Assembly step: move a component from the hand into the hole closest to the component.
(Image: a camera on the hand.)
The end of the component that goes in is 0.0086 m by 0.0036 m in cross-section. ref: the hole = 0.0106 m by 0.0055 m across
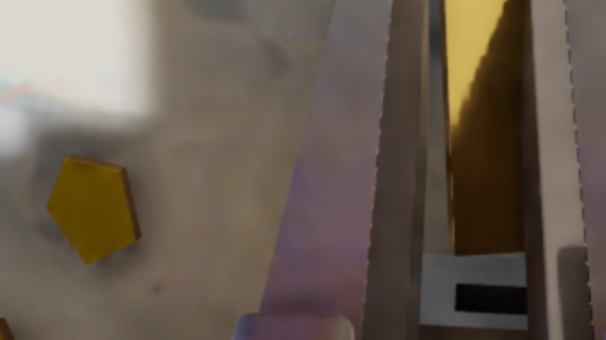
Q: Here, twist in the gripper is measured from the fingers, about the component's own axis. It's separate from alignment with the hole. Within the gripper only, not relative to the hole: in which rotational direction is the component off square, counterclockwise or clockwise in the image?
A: Counterclockwise
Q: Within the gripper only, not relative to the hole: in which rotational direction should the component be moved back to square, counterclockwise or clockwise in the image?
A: Clockwise
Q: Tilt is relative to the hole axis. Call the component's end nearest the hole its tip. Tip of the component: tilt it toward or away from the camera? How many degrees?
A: Away, 2°
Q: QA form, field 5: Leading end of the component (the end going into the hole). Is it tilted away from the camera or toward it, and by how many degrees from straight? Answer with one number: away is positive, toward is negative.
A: -2°
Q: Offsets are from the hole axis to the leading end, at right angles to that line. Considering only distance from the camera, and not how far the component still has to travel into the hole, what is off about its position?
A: It is too far from the camera
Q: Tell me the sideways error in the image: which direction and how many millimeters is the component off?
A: Left, 2 mm
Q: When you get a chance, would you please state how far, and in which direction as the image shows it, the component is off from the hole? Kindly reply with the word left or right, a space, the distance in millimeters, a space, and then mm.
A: left 2 mm
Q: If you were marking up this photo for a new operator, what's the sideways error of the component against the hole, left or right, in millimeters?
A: Left, 2 mm
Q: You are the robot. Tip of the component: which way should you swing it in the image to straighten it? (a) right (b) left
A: b
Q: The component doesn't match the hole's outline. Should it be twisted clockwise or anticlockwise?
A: clockwise
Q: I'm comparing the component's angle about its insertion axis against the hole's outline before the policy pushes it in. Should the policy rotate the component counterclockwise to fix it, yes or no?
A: No.
